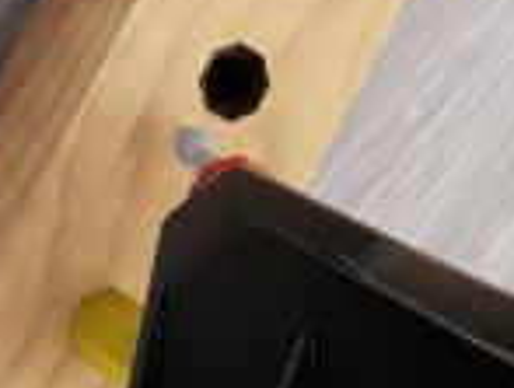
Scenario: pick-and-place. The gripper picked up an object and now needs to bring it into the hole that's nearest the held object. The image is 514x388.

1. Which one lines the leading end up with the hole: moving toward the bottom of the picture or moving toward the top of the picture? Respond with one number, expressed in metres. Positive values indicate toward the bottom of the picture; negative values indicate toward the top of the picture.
-0.007
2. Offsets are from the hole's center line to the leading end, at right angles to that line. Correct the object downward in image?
No
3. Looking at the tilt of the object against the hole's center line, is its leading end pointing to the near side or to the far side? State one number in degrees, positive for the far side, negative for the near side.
+3
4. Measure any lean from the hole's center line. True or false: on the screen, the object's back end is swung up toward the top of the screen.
False
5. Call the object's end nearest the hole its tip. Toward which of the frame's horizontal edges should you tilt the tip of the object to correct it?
Toward the bottom edge
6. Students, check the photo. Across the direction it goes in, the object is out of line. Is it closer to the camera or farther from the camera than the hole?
Closer
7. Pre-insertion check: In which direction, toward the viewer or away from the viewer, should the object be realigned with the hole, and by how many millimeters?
Away from the viewer, 5 mm
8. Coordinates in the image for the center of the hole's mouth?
[234, 82]
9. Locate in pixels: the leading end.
[181, 131]
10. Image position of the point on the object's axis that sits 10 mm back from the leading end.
[209, 167]
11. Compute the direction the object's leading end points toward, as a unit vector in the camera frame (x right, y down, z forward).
[-0.36, -0.44, 0.82]
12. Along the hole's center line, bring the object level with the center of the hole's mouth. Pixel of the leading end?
[172, 127]
